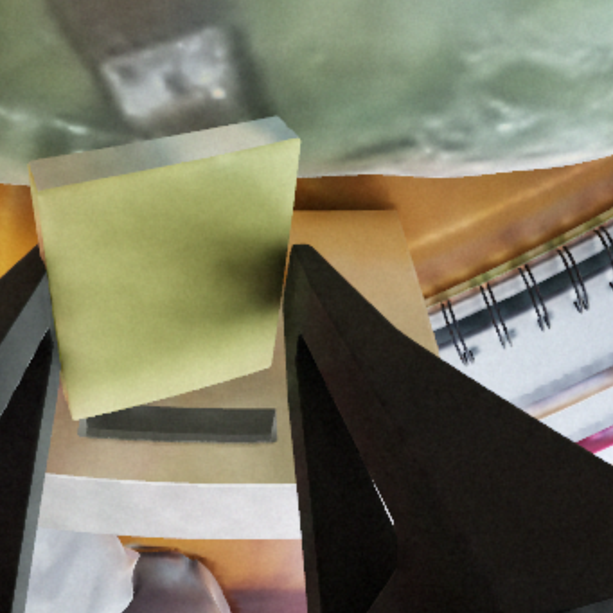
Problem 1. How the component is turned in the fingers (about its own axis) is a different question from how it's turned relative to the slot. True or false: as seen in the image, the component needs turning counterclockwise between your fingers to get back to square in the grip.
False
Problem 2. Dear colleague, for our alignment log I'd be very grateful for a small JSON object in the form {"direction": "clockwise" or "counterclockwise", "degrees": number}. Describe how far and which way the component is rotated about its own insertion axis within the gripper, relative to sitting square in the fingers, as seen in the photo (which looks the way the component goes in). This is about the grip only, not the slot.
{"direction": "counterclockwise", "degrees": 21}
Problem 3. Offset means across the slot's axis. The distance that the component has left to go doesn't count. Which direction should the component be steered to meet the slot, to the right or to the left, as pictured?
It should be steered to the right.
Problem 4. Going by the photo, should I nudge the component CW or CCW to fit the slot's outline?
Nudge it 23° CW.
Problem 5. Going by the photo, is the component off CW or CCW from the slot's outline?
It's off 23° CCW.
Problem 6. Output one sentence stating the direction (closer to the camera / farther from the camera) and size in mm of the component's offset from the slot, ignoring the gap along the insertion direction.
The component is 1 mm closer to the camera.
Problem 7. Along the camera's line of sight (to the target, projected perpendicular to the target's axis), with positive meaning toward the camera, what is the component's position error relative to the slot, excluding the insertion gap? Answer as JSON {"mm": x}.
{"mm": 1}
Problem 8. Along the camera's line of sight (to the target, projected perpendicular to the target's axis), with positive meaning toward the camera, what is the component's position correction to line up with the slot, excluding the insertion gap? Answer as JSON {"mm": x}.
{"mm": -1}
